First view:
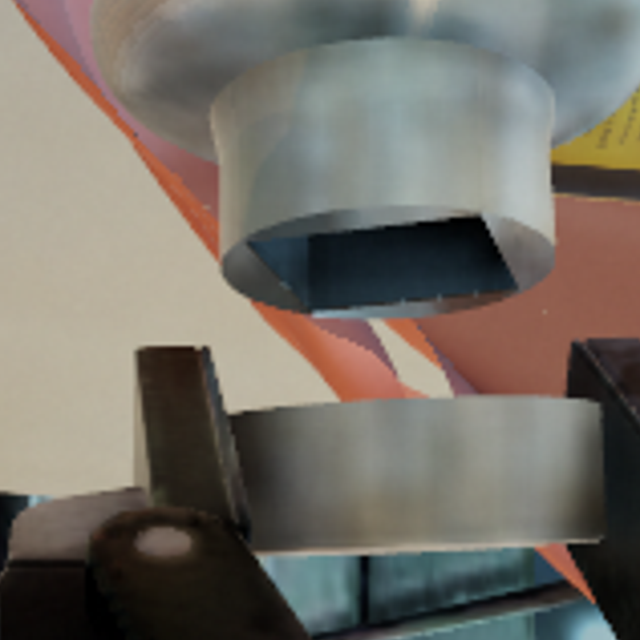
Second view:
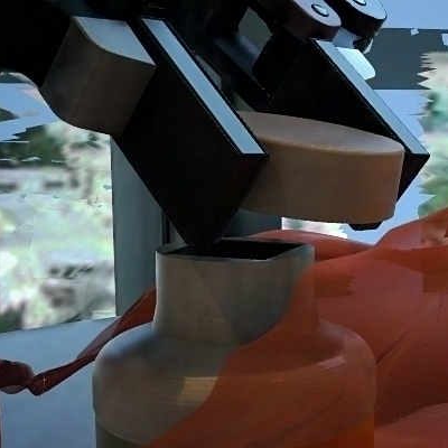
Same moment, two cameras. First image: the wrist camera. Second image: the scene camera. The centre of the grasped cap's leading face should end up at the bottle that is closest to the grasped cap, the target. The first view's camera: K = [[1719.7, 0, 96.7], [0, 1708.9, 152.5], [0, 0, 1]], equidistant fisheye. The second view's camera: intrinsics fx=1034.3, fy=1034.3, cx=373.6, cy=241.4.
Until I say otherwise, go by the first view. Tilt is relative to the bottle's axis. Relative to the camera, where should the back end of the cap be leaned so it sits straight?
Toward the camera
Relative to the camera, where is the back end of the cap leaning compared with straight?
Away from the camera
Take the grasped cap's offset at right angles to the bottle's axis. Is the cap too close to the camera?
No.
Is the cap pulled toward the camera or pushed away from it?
pushed
